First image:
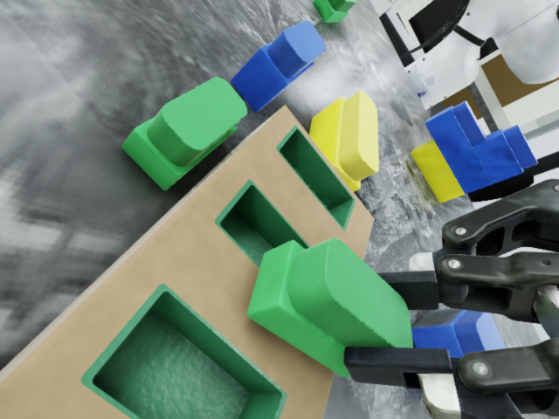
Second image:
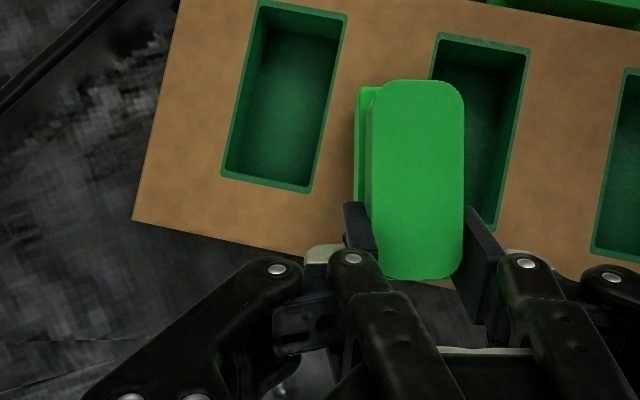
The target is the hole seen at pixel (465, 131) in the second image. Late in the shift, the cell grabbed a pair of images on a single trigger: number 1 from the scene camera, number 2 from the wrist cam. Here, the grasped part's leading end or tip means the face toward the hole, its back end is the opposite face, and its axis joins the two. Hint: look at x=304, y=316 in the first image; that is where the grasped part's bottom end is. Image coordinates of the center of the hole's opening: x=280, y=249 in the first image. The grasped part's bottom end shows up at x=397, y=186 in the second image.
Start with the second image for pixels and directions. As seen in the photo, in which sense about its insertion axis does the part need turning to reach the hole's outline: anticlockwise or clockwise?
clockwise

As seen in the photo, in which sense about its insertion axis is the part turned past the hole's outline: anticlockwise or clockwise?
anticlockwise

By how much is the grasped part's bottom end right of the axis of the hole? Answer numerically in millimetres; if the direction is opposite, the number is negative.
-25.6

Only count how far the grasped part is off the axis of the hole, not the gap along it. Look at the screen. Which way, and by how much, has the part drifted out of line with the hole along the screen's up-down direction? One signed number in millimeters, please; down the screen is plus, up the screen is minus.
+20.4 mm

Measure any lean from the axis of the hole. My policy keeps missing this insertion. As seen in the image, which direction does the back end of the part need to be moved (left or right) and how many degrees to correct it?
Left, 4 degrees

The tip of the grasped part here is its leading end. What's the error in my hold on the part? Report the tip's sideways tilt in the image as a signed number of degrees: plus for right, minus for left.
-4°
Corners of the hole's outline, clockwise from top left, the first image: x=251, y=183, x=328, y=269, x=310, y=318, x=218, y=224
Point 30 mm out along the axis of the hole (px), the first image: x=327, y=230
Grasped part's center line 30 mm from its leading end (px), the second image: x=414, y=180
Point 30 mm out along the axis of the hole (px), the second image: x=487, y=113
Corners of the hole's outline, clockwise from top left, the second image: x=439, y=38, x=527, y=54, x=493, y=226, x=404, y=207
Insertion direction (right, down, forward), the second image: [0.05, 0.05, 1.00]
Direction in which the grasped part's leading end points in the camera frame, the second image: [-0.03, 0.03, 1.00]
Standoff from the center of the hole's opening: 4.0 mm
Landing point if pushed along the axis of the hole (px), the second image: x=396, y=187
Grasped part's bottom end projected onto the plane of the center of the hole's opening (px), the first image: x=298, y=317
